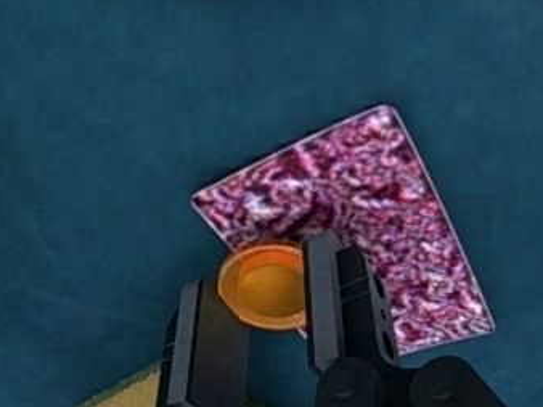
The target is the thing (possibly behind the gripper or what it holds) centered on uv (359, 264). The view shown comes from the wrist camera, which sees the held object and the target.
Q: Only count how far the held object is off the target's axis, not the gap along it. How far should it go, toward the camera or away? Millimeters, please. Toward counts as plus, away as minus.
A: -6.2 mm

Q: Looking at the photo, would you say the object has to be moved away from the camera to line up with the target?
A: Yes

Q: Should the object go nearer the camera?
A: No

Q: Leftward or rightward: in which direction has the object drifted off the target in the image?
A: Leftward

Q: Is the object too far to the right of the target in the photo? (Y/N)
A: N

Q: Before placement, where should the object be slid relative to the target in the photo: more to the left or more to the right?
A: It should be slid more to the right.
